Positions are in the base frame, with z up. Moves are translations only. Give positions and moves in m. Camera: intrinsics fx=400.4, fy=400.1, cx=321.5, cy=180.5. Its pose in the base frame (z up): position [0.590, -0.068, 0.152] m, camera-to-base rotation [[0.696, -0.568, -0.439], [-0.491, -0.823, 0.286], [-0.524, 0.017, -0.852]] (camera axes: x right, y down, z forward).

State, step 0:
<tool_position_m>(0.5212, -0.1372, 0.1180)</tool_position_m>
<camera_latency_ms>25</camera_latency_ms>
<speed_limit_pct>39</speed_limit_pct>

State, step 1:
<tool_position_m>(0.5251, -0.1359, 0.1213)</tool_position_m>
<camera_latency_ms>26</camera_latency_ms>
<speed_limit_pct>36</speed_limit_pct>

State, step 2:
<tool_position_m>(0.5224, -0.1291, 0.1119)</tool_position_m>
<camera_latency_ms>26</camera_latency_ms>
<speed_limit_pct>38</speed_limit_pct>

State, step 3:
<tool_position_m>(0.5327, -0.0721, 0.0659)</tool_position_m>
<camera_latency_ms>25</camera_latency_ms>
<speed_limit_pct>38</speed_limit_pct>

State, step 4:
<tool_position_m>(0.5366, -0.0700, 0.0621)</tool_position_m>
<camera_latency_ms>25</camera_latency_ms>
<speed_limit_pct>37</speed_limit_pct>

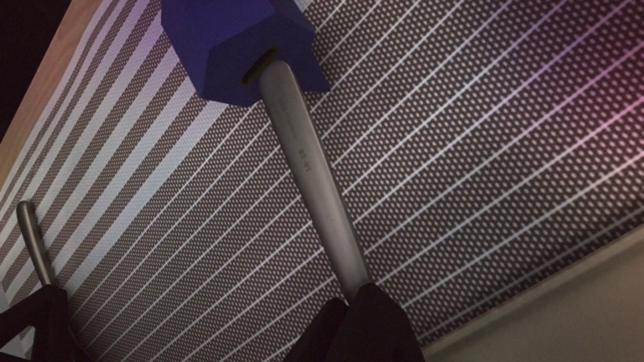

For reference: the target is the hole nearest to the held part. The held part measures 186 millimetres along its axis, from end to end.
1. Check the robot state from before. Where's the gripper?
(0.5366, -0.0700, 0.0621)
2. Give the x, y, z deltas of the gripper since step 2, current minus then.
(0.0142, 0.0591, -0.0498)
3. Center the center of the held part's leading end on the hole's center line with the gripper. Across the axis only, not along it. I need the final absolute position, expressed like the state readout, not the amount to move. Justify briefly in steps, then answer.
Now at (0.5366, -0.0700, 0.0621)
Move by (-0.0062, 0.0000, -0.0062)
x: 0.5366 - 0.0062 = 0.5304
y: -0.0700 + 0.0000 = -0.0700
z: 0.0621 - 0.0062 = 0.0559
Answer: (0.5304, -0.0700, 0.0559)
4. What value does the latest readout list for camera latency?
25 ms
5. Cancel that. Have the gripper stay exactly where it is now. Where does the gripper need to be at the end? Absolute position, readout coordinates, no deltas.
(0.5366, -0.0700, 0.0621)
